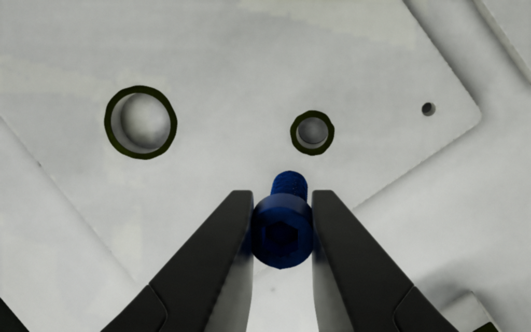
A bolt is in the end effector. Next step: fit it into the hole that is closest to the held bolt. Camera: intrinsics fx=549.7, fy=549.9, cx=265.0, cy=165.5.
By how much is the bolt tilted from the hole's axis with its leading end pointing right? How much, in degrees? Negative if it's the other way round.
-1
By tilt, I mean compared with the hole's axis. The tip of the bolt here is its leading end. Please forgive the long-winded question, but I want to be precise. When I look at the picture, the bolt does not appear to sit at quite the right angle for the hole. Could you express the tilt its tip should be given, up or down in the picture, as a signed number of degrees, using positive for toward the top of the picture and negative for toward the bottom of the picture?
-6°
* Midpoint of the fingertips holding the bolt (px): (277, 211)
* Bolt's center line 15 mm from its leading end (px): (285, 211)
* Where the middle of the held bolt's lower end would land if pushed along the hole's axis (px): (297, 163)
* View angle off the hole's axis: 9 deg
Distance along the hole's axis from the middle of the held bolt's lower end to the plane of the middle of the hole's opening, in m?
Unclear when looking along the axis: roughly 0.022 to 0.038 m. A look from the side would help.
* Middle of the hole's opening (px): (312, 133)
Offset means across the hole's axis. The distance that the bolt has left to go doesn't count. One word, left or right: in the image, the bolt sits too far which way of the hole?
left
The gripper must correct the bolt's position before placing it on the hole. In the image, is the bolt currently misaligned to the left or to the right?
To the left
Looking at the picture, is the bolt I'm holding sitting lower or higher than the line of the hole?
lower
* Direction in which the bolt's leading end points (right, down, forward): [0.10, -0.32, 0.94]
